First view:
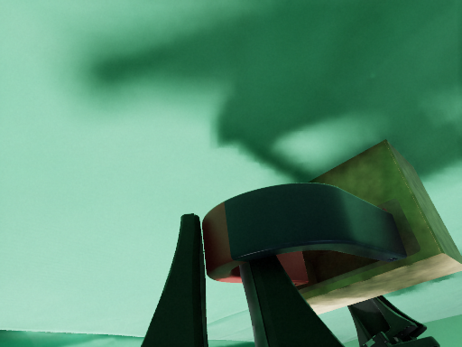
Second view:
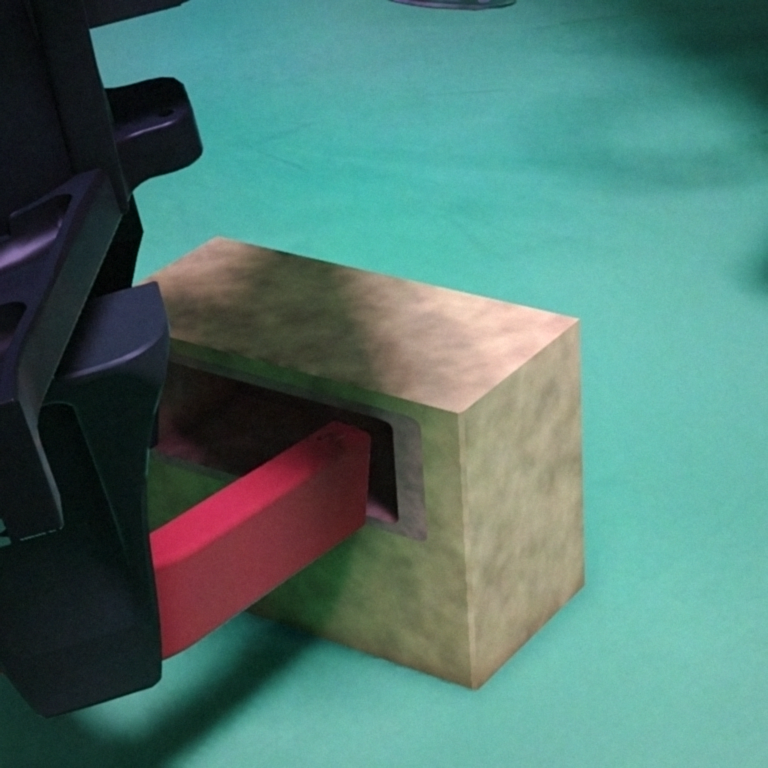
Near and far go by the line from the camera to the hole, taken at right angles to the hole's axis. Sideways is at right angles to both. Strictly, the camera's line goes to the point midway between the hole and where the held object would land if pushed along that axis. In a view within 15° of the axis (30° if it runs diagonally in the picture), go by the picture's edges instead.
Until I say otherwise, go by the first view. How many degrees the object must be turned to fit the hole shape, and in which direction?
5° counterclockwise
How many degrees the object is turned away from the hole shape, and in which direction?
5° clockwise
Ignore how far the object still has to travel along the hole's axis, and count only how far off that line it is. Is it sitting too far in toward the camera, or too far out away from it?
Too far in toward the camera
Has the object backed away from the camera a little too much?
No
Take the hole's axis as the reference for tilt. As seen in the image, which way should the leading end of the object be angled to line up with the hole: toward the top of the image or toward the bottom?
bottom
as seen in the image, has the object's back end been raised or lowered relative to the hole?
it's been lowered.
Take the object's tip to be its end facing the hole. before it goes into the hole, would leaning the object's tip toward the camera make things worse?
no
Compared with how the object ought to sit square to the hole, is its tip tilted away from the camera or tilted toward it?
Away from the camera
